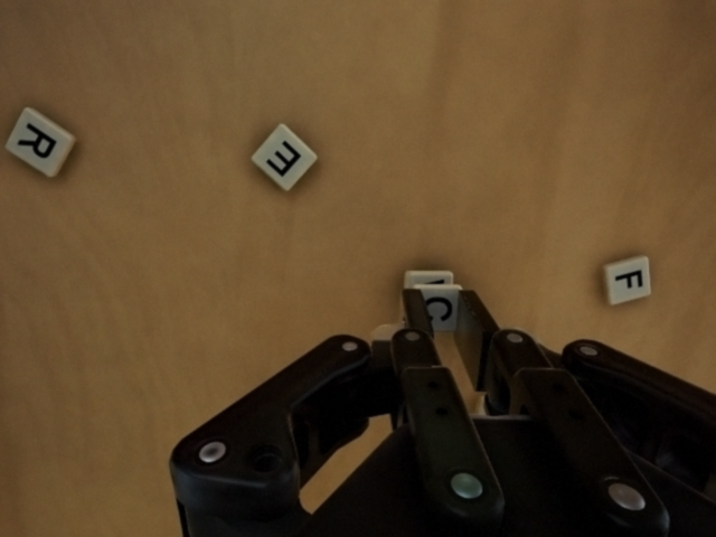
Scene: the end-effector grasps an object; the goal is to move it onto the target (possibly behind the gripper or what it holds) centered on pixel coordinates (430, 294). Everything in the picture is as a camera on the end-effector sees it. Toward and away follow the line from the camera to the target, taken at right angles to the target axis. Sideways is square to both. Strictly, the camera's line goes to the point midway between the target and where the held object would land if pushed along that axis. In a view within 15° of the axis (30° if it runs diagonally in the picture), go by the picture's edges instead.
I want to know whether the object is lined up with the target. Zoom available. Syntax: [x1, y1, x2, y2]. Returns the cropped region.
[370, 260, 490, 380]
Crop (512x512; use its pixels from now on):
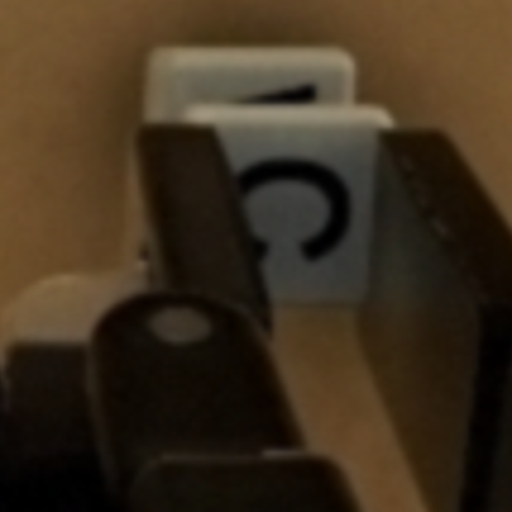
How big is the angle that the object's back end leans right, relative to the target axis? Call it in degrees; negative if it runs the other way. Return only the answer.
-1
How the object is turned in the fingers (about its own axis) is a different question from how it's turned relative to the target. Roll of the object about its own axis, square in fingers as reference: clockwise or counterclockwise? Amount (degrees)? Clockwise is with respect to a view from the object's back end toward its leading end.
0 deg
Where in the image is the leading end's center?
[278, 198]
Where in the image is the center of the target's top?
[256, 148]
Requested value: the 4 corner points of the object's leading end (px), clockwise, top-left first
[180, 101], [387, 103], [373, 293], [172, 291]
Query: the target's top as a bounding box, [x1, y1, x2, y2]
[156, 58, 359, 235]
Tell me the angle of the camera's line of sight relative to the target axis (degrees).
25
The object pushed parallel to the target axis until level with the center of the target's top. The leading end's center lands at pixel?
[252, 149]
